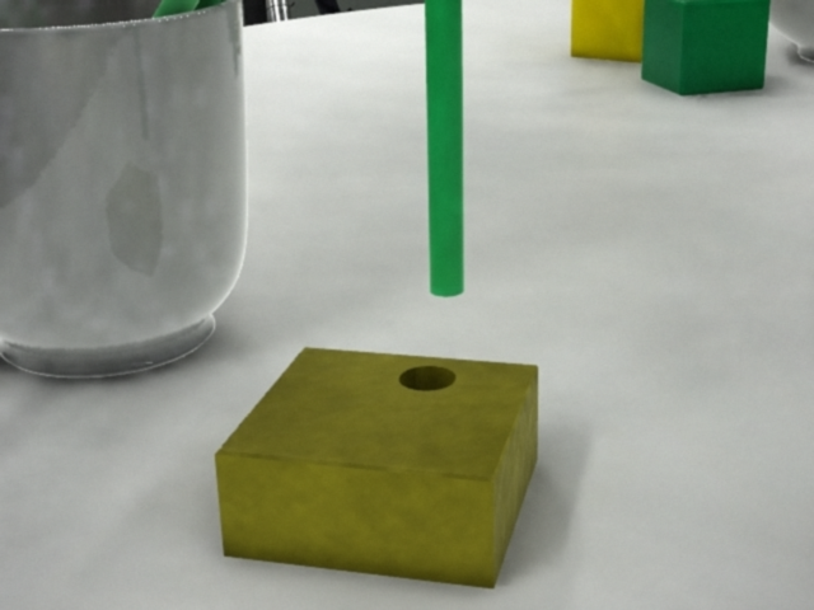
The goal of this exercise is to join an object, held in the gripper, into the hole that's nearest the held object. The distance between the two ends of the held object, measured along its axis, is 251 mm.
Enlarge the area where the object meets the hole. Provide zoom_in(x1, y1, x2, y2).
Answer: zoom_in(330, 120, 650, 440)
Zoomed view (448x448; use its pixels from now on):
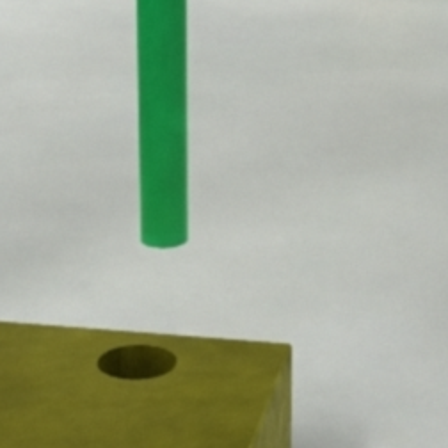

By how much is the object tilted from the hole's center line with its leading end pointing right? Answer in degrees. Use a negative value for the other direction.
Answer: 0

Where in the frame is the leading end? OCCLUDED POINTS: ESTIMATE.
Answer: (164,238)

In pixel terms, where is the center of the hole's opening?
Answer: (137,361)

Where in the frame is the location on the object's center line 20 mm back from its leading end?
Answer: (162,115)

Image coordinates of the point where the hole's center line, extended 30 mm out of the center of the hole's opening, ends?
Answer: (133,182)

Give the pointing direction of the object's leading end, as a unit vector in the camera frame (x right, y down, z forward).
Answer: [0.03, 0.93, 0.37]

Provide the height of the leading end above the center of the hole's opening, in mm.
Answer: 20.4 mm

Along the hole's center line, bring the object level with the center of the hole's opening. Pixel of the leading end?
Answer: (166,358)

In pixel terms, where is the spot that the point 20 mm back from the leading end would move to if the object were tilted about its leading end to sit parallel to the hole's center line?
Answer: (162,115)

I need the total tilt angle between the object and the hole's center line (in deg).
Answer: 1 degree
